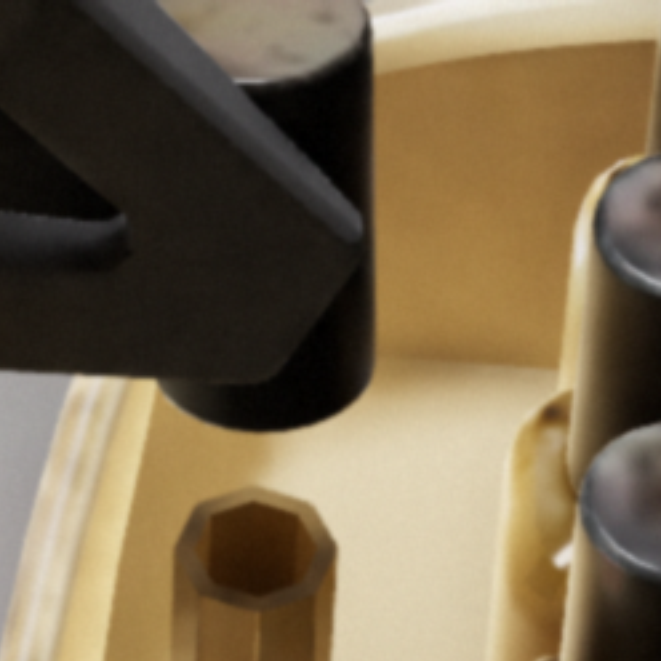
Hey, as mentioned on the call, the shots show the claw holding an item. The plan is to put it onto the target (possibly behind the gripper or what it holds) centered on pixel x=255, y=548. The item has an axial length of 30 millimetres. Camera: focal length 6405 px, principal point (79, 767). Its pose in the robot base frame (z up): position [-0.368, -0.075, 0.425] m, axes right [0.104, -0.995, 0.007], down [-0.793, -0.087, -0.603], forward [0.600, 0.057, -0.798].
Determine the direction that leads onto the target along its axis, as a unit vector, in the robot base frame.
[0.00, 0.00, -1.00]

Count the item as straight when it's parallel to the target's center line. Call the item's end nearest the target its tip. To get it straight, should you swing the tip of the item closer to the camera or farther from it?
farther

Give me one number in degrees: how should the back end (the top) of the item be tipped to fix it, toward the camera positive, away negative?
+13°

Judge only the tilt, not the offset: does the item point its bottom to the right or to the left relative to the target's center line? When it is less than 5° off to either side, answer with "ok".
ok

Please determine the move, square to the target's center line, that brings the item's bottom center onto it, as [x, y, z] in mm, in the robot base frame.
[0.1, 0.0, 0.0]

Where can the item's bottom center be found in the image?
(264, 371)

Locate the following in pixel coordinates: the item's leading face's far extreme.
(268, 305)

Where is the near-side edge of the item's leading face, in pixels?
(259, 440)

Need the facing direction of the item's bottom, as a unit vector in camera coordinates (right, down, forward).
[0.04, 0.76, 0.65]

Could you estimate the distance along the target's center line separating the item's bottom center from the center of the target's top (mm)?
19.9

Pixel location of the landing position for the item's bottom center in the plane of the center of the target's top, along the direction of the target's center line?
(256, 550)
